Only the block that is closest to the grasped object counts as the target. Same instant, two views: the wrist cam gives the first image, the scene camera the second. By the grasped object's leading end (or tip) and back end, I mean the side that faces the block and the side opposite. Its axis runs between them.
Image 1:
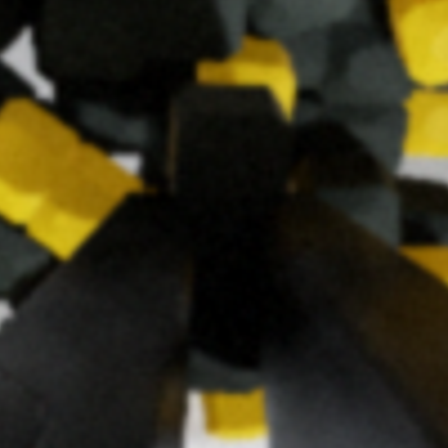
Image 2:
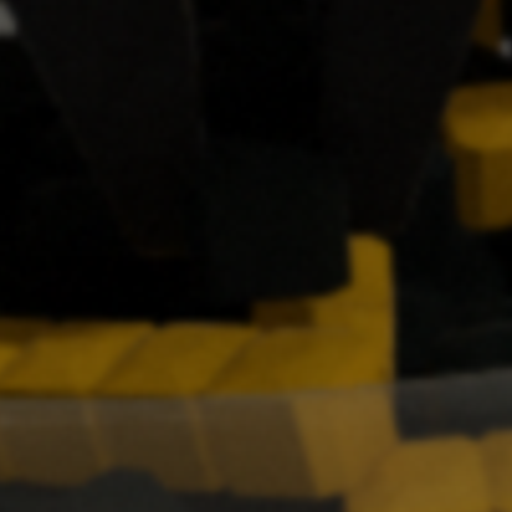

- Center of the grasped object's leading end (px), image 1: (217, 220)
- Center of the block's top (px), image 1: (241, 147)
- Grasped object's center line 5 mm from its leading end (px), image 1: (223, 249)
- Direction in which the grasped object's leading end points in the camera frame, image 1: [-0.01, -0.31, 0.95]
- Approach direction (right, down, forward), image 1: [-0.02, -0.43, 0.90]
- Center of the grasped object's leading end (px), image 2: (269, 211)
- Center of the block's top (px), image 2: (319, 291)
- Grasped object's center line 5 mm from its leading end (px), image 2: (261, 125)
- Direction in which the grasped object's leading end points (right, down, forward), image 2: [0.09, 0.92, 0.38]
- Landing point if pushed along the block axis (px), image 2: (276, 321)
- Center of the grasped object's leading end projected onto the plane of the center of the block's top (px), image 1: (210, 176)
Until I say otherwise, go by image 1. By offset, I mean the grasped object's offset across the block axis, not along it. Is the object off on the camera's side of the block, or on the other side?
the other side
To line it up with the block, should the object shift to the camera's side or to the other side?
the camera's side
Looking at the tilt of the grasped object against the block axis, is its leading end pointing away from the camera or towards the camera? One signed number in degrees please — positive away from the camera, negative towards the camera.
7
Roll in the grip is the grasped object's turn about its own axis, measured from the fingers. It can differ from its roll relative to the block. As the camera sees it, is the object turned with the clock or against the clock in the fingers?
with
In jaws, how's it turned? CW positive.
+2°
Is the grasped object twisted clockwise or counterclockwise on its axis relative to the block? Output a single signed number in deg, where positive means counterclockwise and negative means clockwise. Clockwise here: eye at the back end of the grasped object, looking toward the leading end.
3
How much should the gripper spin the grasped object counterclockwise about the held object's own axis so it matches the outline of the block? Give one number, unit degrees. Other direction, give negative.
-3
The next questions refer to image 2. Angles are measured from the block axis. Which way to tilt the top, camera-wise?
Toward the camera.
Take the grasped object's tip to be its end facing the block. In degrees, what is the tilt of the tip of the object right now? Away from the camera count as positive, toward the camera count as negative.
-7°
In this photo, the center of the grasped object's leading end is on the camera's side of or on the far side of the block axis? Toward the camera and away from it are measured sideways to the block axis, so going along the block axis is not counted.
Camera's side
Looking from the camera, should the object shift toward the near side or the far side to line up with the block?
Far side
